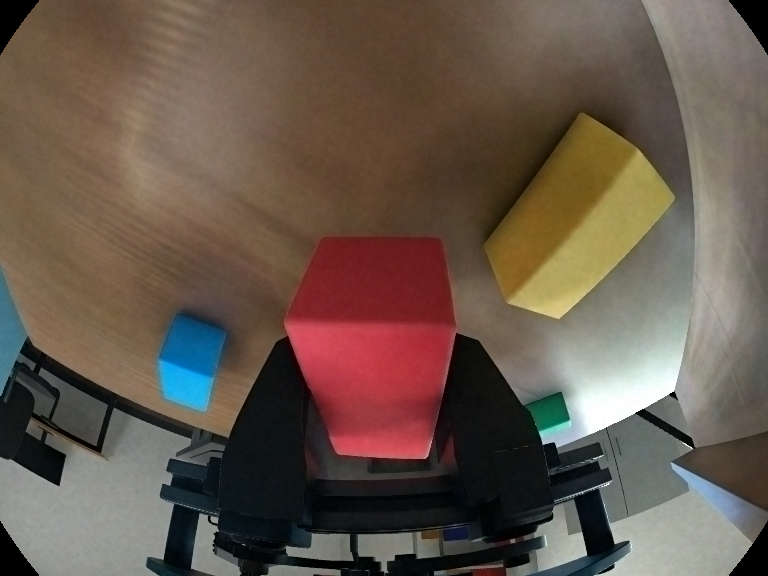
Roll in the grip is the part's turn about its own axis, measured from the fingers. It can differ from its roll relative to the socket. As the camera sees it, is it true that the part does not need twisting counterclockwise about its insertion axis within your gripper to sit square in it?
No
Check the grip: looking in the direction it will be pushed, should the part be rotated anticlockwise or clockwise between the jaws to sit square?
It should be rotated anticlockwise between the jaws.
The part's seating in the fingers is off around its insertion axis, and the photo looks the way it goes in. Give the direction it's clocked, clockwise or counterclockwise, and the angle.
clockwise, 6°
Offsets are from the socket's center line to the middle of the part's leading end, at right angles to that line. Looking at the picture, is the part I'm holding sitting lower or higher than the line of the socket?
lower
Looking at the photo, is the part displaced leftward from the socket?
Yes
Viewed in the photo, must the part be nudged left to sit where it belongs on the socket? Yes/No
No
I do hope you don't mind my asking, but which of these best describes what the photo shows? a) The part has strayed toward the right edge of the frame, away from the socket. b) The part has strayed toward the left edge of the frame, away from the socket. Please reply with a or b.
b
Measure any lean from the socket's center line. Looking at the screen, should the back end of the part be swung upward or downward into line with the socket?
downward
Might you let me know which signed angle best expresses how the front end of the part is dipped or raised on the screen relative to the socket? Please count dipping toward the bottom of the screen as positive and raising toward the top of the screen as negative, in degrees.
+8°
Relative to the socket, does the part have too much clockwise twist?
Yes.
